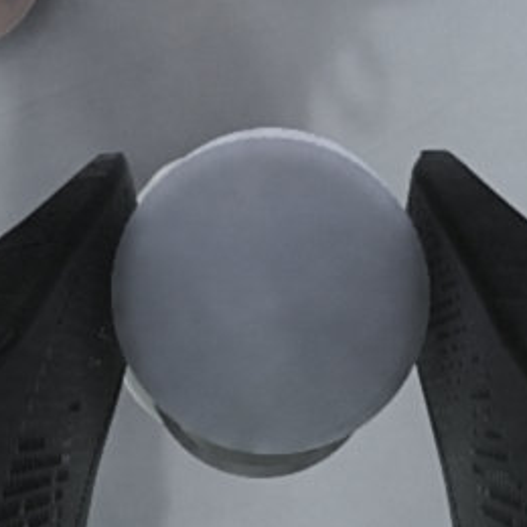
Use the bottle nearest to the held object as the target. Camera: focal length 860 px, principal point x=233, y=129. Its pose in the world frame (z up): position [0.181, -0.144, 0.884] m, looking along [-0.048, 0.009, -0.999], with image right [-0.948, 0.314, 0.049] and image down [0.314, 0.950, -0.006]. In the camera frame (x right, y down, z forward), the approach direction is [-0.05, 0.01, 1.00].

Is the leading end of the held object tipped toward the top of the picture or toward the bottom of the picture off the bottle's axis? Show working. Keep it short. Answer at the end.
Leading end at x=271, y=268
10 mm back along its center line: x=269, y=284
If it were straight, that would be at x=278, y=281
The difference has a component of 3.6 px toward the bottom of the picture
At about 7.92 px/mm, that's 3.6 / 7.92 = 0.5 mm
Its back end leans asin(0.5 / 10) = 3° that way, so its leading end points toward the top of the picture
=> Up
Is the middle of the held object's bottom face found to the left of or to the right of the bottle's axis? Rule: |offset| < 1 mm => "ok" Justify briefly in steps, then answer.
Leading end at x=271, y=268, bottle at x=263, y=361
Gap along the axis ≈ 4.1 mm
Pushed straight on, it lands at x=268, y=264
Its miss has a component of 4.9 px right
Scale that way ≈ 6.99 px/mm
Offset = 4.9 / 6.99 = 0.7 mm
=> ok
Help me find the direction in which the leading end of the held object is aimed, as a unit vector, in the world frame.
[-0.12, -0.01, -0.99]
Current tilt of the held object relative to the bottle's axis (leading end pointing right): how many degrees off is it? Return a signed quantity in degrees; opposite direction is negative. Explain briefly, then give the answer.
Leading end at x=271, y=268
10 mm back along its center line: x=269, y=284
If it were straight, that would be at x=278, y=281
The difference has a component of 8.7 px left
At about 7.89 px/mm, that's 8.7 / 7.89 = 1.1 mm
Its back end leans asin(1.1 / 10) = 6° that way, so its leading end points right
=> 6
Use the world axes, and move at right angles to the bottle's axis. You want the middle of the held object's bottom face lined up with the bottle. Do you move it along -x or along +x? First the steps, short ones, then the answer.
Move right ≈ -0.7 mm, along [-0.95, 0.31, 0.00]
Move toward the bottom of the picture ≈ 13.8 mm, along [0.31, 0.95, 0.00]
x: -0.7 × -0.95 + 13.8 × 0.31 = 4.9 mm
=> +x
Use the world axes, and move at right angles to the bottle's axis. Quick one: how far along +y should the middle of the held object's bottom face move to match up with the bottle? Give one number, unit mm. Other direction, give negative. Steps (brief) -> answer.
Move right ≈ -0.7 mm, along [-0.95, 0.31, 0.00]
Move toward the bottom of the picture ≈ 13.8 mm, along [0.31, 0.95, 0.00]
y: -0.7 × 0.31 + 13.8 × 0.95 = 12.9 mm
=> 12.9
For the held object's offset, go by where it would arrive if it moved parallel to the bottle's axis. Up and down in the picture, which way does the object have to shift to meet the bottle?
Down
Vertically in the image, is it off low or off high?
High
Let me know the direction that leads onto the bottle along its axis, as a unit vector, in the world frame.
[0.00, 0.00, -1.00]
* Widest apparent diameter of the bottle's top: 236 px
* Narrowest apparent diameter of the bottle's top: 231 px
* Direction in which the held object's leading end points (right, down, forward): [0.06, -0.04, 1.00]
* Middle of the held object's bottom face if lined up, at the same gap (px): x=266, y=369
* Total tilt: 7°
